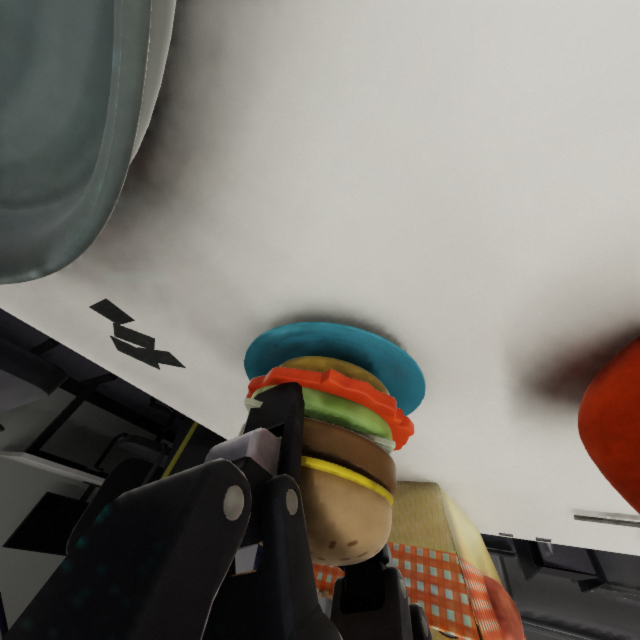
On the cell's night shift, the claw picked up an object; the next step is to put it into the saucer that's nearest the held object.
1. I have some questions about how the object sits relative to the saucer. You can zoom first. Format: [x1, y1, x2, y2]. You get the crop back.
[140, 200, 480, 540]
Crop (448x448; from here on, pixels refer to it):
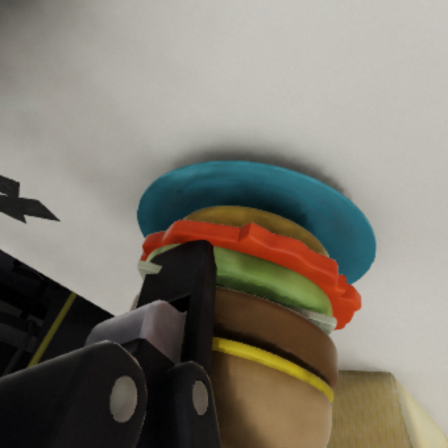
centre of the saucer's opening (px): (251, 247)
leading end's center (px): (251, 248)
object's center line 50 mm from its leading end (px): (219, 399)
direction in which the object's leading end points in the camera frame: [0.21, -0.70, 0.69]
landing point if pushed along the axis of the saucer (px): (252, 241)
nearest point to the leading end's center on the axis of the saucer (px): (250, 254)

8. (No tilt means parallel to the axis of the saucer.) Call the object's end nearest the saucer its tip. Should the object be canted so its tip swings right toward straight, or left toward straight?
Left

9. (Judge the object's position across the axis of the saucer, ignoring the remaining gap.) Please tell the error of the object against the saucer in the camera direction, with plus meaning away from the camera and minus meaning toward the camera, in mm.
-5 mm
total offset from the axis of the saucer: 5 mm
